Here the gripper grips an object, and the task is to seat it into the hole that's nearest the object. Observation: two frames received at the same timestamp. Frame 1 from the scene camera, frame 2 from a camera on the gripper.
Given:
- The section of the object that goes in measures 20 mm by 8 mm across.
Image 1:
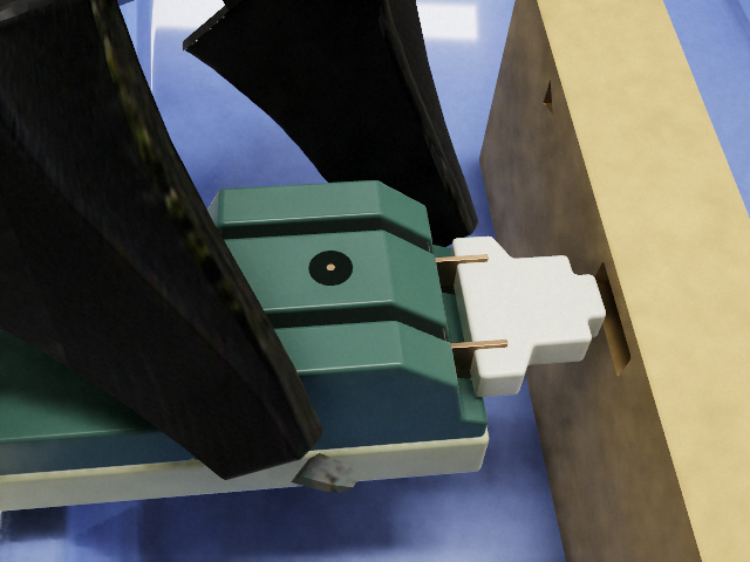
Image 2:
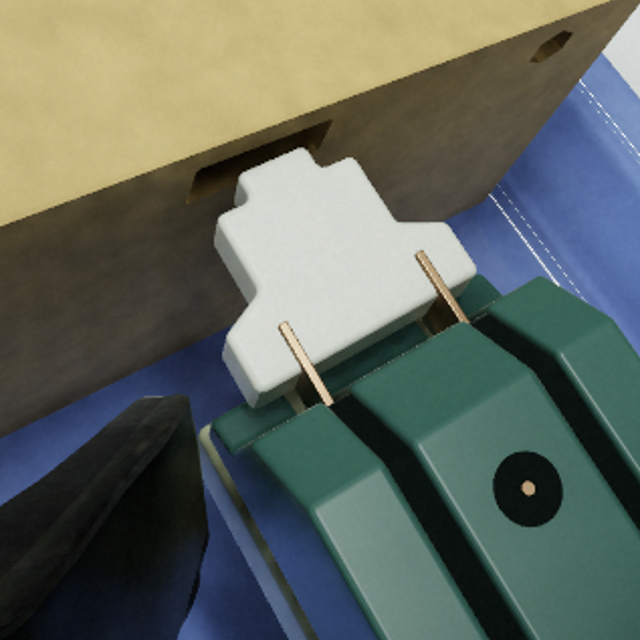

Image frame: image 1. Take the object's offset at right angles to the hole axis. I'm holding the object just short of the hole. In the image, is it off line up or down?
up
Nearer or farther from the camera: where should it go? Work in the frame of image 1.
farther
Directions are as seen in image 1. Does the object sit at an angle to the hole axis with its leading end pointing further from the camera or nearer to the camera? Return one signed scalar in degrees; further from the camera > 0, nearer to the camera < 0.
0
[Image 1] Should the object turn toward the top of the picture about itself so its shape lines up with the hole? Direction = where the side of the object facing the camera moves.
No
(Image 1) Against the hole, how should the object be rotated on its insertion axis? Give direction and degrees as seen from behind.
Clockwise 7°
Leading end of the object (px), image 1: (596, 305)
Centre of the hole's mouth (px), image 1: (610, 318)
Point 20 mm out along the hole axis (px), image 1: (509, 327)
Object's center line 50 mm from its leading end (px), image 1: (336, 323)
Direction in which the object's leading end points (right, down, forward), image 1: [0.99, -0.06, 0.08]
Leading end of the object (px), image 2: (267, 172)
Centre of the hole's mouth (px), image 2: (261, 160)
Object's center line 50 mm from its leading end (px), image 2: (477, 513)
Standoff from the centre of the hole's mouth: 0.32 cm
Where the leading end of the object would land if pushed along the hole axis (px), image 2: (255, 153)
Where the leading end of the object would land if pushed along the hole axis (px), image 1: (612, 304)
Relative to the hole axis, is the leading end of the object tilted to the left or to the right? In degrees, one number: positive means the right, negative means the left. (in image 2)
1
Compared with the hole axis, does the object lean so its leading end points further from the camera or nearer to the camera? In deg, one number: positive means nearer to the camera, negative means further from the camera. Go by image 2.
0
